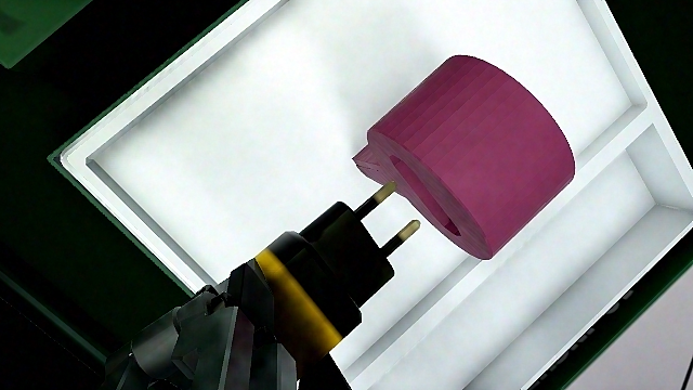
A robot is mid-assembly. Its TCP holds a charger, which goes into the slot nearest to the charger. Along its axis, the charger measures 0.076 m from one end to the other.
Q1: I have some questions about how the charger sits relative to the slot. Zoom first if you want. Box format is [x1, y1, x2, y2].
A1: [240, 80, 500, 340]
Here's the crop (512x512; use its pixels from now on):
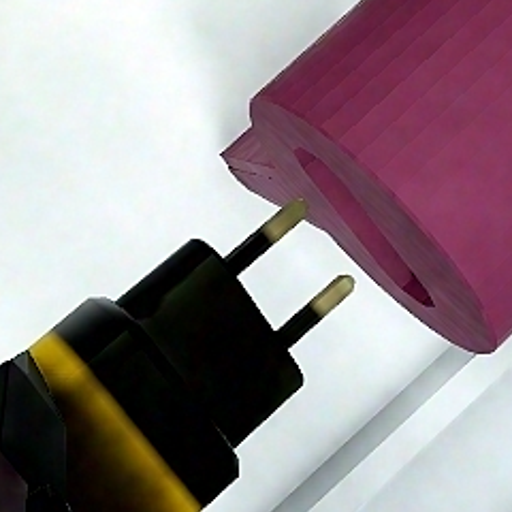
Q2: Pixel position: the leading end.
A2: [328, 241]
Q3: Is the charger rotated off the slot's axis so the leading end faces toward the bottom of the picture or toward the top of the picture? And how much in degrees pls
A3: Down, 1°
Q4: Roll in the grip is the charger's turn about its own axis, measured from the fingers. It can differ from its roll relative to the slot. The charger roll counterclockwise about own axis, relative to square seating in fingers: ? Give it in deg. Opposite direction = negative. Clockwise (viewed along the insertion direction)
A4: -6
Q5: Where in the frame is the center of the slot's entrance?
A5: [363, 228]
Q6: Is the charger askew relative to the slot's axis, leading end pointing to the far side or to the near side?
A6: Far side
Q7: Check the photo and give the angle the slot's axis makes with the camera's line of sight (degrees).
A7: 78°
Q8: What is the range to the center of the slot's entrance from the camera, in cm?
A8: 18.3 cm
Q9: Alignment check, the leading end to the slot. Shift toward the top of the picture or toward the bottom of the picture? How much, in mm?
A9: Down, 2.6 mm
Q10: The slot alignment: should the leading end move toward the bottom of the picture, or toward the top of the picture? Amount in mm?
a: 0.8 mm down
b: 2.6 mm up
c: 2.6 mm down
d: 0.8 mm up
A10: c
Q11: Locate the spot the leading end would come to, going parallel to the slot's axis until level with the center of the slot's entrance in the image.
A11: [353, 218]
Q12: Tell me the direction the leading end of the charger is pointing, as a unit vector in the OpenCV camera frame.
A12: [0.75, -0.63, 0.22]
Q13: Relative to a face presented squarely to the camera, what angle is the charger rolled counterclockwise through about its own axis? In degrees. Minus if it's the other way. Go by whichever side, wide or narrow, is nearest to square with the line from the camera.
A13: -30
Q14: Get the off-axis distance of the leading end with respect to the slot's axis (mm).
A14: 2.6 mm
